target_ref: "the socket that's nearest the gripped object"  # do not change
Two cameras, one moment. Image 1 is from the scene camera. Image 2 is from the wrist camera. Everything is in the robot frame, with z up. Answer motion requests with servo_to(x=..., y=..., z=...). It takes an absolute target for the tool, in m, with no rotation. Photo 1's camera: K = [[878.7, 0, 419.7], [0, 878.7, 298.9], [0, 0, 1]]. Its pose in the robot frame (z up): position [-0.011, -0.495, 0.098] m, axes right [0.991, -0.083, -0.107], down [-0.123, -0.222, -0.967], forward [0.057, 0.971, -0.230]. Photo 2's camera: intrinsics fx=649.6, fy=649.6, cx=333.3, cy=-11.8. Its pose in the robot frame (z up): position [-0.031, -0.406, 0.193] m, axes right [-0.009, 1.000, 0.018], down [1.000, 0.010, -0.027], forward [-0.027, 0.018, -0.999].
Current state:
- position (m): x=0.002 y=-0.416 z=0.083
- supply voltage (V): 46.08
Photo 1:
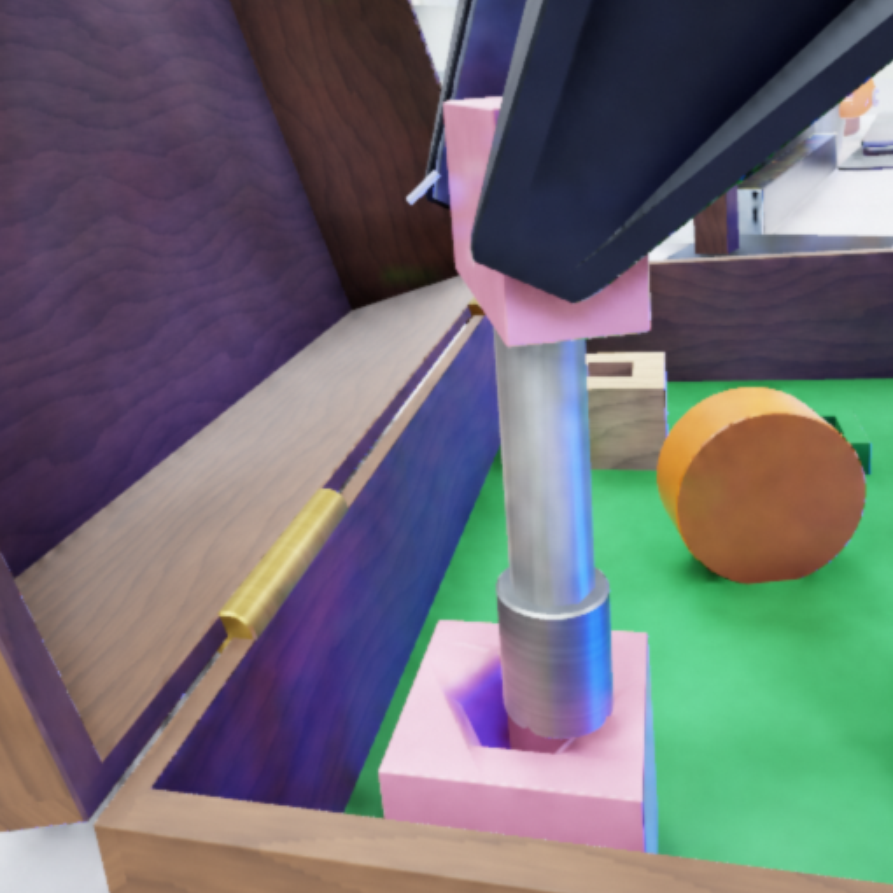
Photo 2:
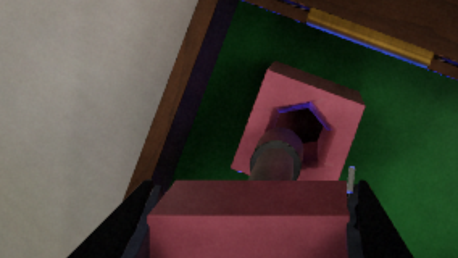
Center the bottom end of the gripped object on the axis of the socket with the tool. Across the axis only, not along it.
servo_to(x=-0.001, y=-0.412, z=0.083)
